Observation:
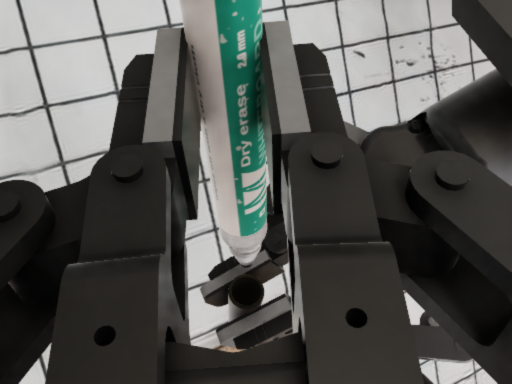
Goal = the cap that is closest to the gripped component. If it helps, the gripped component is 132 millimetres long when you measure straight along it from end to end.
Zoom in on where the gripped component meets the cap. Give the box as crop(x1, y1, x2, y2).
crop(160, 210, 310, 360)
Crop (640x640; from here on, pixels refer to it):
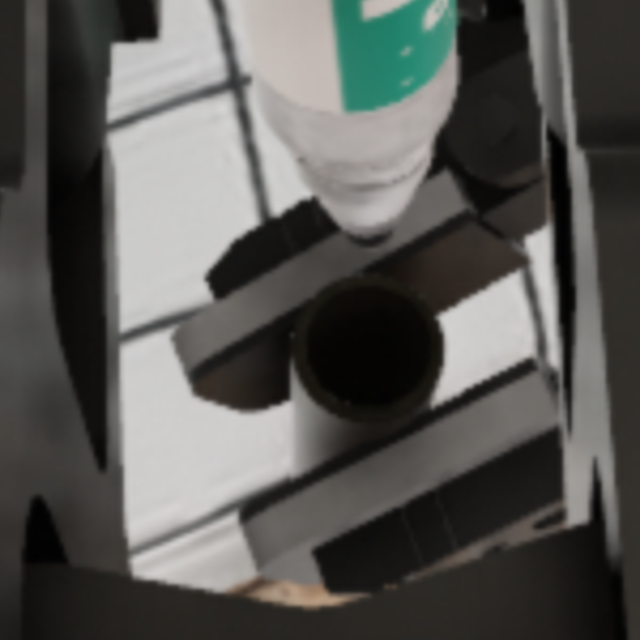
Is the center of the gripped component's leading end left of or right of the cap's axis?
left
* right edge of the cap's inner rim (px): [431, 354]
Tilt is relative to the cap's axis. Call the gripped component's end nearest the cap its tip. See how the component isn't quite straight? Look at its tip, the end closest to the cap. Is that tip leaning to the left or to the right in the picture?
Right
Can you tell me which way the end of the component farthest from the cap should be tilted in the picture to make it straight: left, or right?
Right
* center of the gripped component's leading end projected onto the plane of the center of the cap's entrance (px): [351, 387]
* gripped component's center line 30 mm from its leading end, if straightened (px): [393, 90]
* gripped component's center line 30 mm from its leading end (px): [354, 68]
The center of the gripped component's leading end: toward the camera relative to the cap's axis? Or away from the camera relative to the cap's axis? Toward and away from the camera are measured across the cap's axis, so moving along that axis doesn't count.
toward
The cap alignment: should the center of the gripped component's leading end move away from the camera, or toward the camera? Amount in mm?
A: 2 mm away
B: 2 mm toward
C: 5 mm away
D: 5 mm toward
C
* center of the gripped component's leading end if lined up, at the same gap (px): [391, 196]
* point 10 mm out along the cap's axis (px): [374, 310]
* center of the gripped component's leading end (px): [371, 243]
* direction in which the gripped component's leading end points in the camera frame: [0.03, 0.56, 0.83]
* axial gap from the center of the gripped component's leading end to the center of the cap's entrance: 38 mm
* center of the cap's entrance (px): [368, 345]
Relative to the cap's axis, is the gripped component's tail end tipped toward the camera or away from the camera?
away
